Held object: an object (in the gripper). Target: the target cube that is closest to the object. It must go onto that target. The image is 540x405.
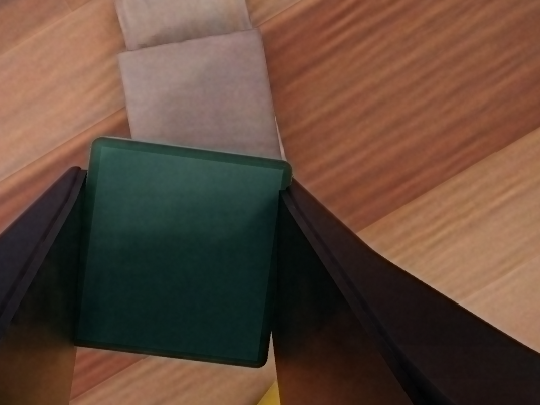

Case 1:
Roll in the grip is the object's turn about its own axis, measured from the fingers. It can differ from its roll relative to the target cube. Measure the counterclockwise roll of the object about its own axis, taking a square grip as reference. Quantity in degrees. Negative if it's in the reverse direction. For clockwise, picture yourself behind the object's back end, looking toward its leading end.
-6
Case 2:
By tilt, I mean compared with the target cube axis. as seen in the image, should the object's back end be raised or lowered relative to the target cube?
it should be lowered.
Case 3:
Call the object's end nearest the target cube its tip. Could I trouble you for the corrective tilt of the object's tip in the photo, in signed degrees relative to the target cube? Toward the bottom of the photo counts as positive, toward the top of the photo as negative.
-5°
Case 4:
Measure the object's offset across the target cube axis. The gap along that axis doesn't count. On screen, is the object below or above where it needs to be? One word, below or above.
below
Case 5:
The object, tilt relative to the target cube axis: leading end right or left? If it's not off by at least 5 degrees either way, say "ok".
ok
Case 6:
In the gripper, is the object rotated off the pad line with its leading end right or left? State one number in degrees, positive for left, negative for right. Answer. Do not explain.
0
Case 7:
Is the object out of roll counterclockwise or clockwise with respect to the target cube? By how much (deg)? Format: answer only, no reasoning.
Clockwise, 18 degrees
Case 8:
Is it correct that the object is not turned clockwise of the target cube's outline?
No
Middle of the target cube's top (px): [201, 115]
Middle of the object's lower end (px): [175, 230]
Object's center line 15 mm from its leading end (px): [177, 242]
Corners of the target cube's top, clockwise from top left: [115, 52], [260, 26], [285, 177], [143, 203]
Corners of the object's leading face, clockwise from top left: [104, 134], [268, 156], [246, 325], [82, 305]
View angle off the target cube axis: 5 degrees
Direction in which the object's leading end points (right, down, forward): [-0.03, -0.03, 1.00]
